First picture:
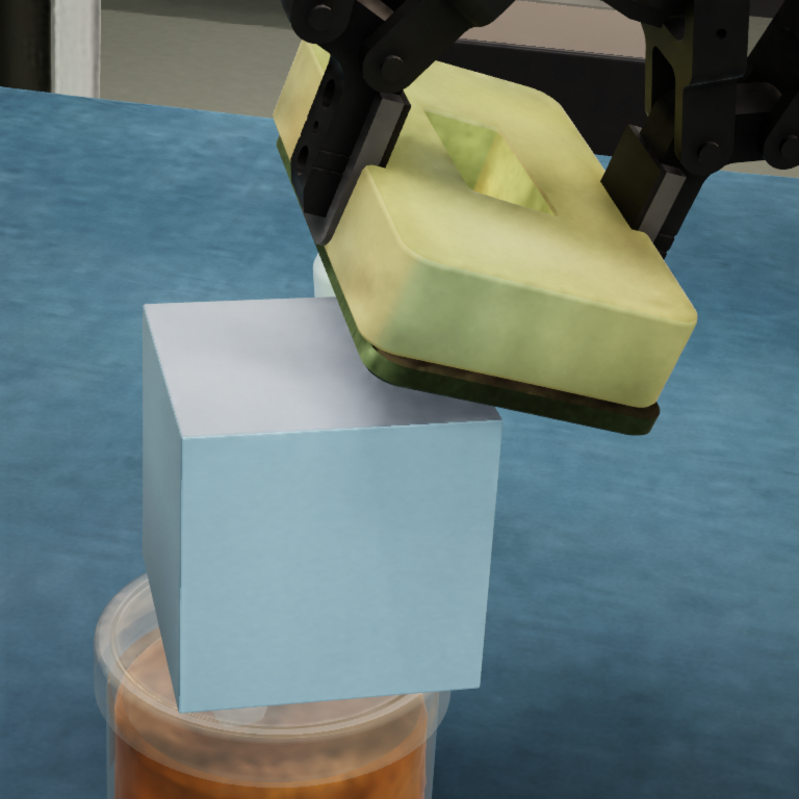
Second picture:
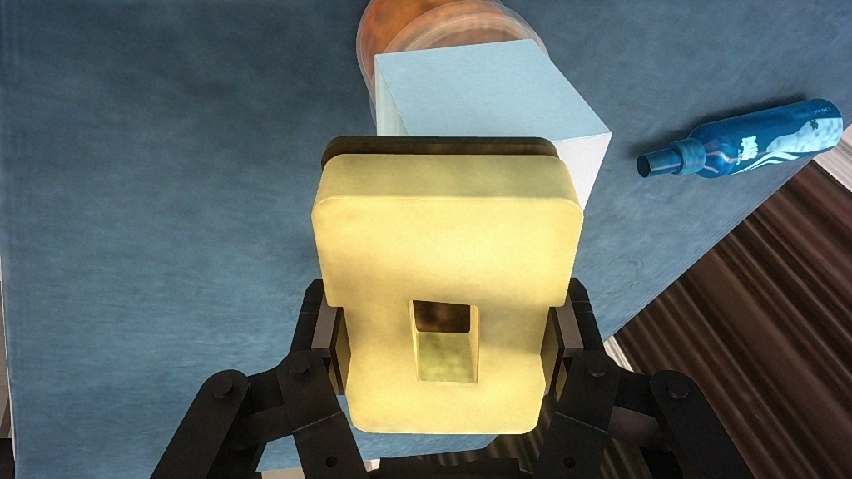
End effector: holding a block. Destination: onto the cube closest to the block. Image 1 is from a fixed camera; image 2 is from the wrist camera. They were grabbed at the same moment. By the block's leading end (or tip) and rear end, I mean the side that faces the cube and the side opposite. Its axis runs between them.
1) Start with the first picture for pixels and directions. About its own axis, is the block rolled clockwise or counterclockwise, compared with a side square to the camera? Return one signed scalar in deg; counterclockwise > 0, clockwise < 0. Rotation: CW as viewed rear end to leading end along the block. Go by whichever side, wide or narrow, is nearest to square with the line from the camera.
26
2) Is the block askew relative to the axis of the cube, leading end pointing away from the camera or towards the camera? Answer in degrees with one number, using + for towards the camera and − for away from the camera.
-4
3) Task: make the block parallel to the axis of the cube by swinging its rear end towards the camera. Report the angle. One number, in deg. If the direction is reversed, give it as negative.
-4
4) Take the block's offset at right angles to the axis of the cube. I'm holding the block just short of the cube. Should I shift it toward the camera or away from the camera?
I should shift it toward the camera.
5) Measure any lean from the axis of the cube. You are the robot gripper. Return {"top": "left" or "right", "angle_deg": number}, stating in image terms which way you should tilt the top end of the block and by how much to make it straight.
{"top": "left", "angle_deg": 18}
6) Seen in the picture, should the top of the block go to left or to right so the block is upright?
left
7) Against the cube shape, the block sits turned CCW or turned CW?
CCW
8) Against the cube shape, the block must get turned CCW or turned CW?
CW
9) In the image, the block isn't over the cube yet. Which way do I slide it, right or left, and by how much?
Left, 29.8 mm
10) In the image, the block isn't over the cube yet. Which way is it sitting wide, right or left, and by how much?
Right, 29.8 mm
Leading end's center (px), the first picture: (450, 279)
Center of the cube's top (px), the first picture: (314, 358)
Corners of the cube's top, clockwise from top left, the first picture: (140, 303), (427, 291), (506, 419), (180, 437)
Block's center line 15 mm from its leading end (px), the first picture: (475, 223)
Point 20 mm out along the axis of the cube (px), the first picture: (317, 276)
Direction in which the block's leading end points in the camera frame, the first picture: [-0.36, 0.81, 0.47]
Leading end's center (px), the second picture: (440, 272)
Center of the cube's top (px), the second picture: (504, 220)
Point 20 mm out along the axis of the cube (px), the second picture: (525, 259)
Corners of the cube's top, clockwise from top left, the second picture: (418, 161), (614, 132), (565, 262), (413, 293)
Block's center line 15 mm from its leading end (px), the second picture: (440, 304)
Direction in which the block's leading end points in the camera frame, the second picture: [0.01, -0.64, 0.76]
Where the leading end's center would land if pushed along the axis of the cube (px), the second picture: (426, 236)
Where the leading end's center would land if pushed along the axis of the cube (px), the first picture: (445, 350)
